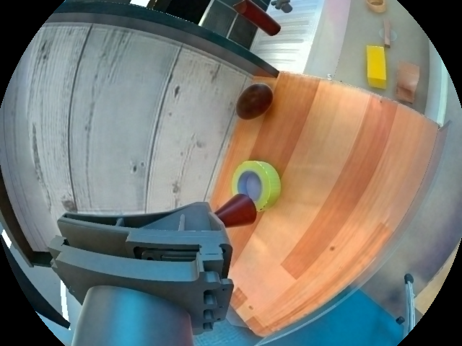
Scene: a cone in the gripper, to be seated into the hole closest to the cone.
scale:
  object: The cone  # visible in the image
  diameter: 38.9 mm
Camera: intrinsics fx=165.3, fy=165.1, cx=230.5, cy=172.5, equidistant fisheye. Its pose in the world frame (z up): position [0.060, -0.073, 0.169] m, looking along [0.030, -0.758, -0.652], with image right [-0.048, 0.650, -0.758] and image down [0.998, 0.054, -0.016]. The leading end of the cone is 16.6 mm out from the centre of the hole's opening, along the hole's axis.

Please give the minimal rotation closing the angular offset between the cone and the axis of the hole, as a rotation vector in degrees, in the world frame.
[5, -7, 0]
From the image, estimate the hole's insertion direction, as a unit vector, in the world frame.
[0.00, 0.00, -1.00]
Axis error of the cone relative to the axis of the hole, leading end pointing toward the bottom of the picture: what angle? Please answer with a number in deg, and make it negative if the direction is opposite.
-9
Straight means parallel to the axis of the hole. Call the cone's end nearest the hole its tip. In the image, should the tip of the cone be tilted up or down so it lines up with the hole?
down
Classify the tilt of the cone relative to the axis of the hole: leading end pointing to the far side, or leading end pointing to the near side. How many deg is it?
3 deg to the far side
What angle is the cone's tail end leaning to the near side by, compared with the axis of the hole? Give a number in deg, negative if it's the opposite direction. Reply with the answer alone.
3
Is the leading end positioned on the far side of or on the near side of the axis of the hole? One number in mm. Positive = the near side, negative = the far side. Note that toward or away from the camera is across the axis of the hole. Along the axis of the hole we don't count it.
2.7
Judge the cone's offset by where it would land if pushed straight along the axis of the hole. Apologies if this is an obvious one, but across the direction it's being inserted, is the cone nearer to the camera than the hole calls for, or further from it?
nearer
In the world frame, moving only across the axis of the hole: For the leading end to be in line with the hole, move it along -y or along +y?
-y
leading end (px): [243, 209]
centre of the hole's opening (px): [248, 187]
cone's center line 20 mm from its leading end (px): [231, 215]
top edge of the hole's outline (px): [246, 170]
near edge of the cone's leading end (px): [256, 208]
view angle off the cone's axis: 44 deg
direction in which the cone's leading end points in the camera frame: [0.69, -0.12, 0.71]
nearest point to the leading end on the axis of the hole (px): [238, 187]
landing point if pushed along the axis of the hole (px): [253, 207]
